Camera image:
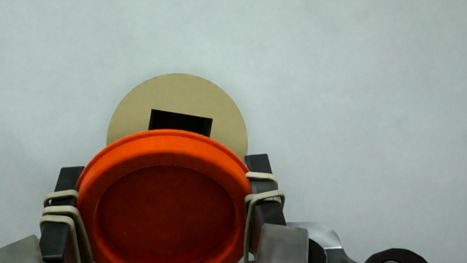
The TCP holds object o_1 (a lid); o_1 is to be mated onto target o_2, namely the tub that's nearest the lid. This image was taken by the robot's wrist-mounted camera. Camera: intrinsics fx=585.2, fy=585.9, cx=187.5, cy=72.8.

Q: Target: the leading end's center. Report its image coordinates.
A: [166, 207]
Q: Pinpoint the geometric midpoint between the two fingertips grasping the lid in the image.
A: [166, 180]
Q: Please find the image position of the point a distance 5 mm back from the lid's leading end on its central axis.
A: [166, 219]
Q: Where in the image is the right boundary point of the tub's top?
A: [248, 143]
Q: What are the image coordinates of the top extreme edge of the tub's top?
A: [177, 72]
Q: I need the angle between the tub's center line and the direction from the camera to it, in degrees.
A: 7°
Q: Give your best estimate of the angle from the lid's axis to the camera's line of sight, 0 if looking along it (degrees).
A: 40°
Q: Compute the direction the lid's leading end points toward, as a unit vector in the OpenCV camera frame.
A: [-0.01, -0.45, 0.89]
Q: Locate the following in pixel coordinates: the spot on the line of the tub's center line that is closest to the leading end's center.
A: [177, 155]
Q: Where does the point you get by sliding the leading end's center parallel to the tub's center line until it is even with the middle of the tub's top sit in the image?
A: [167, 188]
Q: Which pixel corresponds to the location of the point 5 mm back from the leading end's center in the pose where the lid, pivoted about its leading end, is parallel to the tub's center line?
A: [166, 211]
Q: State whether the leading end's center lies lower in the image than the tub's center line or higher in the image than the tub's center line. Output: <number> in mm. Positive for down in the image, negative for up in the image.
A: 14.4
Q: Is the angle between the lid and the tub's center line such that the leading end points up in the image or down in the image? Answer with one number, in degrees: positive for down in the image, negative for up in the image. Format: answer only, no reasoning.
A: -27
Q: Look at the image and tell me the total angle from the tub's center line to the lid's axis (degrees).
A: 27°
